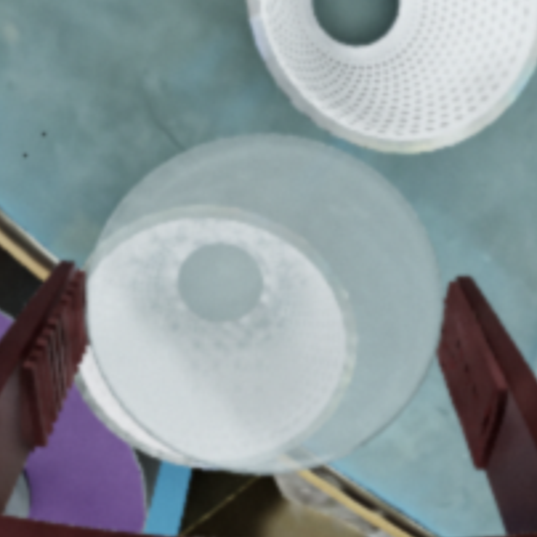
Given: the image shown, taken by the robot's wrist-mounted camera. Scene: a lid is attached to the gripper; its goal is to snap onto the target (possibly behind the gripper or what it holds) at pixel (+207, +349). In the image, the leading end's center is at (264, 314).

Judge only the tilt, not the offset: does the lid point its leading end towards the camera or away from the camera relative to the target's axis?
Away

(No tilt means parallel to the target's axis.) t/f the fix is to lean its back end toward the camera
false

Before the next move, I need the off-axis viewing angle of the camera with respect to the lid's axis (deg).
17 degrees

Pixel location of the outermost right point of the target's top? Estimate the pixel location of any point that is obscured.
(356, 363)

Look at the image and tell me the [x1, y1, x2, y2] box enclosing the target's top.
[63, 205, 357, 469]

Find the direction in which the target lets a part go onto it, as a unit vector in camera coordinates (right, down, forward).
[0.04, -0.16, 0.99]

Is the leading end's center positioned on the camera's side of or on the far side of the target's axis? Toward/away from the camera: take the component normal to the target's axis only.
Camera's side

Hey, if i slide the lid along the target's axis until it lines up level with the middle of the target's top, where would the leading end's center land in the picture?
(264, 297)
